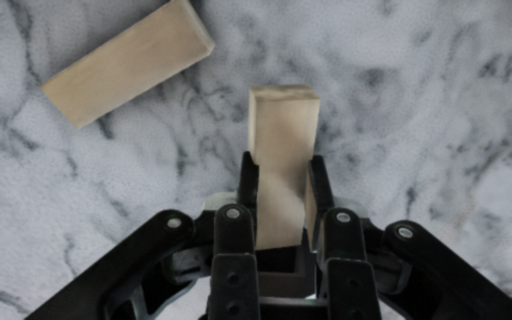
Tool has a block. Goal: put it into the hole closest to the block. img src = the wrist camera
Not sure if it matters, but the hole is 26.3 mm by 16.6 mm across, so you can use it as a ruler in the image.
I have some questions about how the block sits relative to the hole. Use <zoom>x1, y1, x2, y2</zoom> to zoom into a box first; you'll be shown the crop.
<zoom>150, 40, 430, 320</zoom>
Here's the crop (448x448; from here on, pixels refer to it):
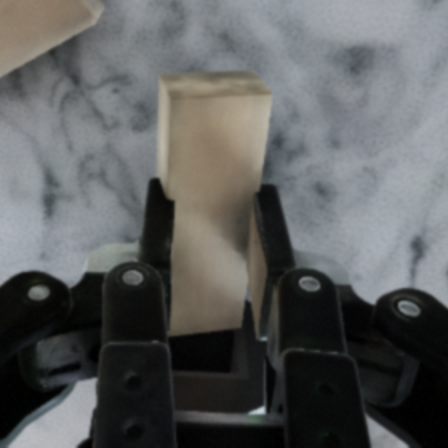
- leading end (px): (196, 315)
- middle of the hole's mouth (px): (191, 348)
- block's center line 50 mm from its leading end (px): (207, 173)
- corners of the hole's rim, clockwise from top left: (147, 326), (235, 330), (238, 373), (143, 368)
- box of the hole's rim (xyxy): [143, 326, 238, 373]
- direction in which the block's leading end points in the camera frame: [-0.03, 0.84, 0.54]
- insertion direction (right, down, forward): [-0.03, 0.84, 0.54]
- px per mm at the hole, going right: 3.5
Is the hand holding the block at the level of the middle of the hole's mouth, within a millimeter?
no
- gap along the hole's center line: 3 mm
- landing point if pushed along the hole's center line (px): (195, 322)
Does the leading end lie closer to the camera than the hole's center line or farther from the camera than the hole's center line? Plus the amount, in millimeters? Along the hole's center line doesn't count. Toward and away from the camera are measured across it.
farther, 11 mm
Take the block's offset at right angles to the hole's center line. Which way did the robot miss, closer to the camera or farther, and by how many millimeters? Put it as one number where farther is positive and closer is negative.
+11 mm
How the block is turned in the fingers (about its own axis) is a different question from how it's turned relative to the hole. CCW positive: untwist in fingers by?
-13°
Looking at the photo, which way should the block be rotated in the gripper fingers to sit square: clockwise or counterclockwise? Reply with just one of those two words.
clockwise
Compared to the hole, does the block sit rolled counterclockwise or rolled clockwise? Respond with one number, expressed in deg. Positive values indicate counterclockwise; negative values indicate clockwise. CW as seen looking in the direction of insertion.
14
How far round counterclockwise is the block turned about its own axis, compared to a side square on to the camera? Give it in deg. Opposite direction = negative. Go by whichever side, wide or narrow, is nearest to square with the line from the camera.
17
